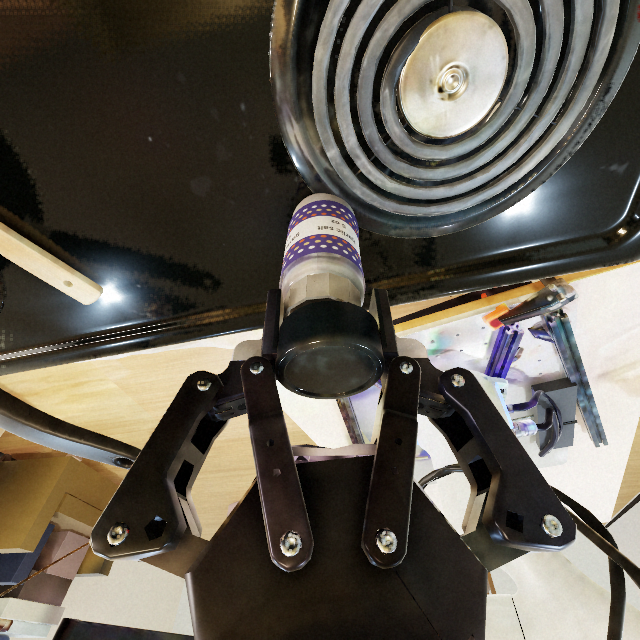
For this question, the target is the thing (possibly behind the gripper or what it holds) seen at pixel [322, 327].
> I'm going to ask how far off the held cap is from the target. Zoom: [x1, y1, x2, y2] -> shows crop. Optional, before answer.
[250, 220, 430, 400]
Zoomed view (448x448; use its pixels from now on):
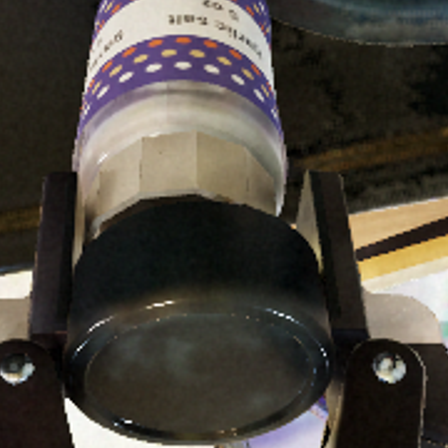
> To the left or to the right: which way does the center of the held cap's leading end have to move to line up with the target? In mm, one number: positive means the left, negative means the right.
+3
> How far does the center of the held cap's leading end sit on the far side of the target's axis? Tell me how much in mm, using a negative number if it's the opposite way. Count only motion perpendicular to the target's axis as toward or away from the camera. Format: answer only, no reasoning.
-3
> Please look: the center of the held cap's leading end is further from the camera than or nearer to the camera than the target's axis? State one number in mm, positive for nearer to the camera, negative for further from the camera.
+3
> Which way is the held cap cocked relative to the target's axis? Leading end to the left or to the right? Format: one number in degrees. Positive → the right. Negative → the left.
-1.0
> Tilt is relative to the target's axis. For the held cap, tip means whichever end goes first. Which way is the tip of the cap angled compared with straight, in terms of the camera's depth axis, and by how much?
Toward the camera, 4.6°
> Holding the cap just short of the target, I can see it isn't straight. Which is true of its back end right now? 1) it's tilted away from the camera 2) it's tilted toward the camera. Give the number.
1
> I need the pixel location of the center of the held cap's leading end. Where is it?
[197, 284]
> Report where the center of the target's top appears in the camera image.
[180, 267]
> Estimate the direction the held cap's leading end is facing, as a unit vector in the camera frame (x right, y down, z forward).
[-0.01, -0.74, 0.67]
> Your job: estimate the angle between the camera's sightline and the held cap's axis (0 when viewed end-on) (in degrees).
50.2°
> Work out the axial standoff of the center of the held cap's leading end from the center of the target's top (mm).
8 mm
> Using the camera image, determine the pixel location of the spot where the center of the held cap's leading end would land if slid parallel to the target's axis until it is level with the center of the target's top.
[197, 254]
